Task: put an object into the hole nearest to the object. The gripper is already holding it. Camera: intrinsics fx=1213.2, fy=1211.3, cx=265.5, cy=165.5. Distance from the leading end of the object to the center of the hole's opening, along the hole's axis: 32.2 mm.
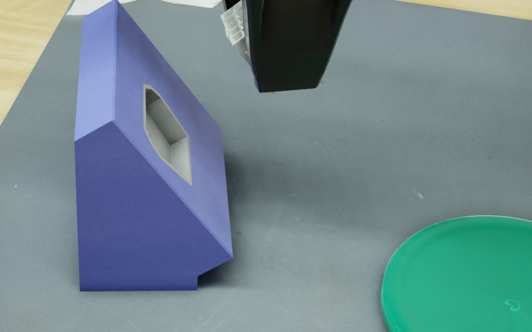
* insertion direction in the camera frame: [-0.85, 0.45, 0.26]
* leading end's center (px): (243, 56)
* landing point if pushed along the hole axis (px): (164, 100)
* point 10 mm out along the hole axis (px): (192, 119)
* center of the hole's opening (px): (167, 133)
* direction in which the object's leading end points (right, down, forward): [-0.80, 0.57, 0.18]

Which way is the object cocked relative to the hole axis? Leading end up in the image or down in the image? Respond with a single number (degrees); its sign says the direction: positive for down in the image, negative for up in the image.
7.3

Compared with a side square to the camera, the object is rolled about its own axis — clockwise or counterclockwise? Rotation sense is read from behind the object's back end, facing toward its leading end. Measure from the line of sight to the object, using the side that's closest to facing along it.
counterclockwise

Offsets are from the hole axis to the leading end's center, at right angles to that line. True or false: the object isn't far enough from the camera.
False

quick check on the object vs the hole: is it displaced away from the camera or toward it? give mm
away from the camera, 15 mm

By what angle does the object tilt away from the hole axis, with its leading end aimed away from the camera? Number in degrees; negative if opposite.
-5.6

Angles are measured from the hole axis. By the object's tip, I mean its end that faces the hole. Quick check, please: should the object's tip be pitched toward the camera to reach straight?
No
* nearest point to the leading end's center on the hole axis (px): (249, 88)
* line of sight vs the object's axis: 82.0 degrees
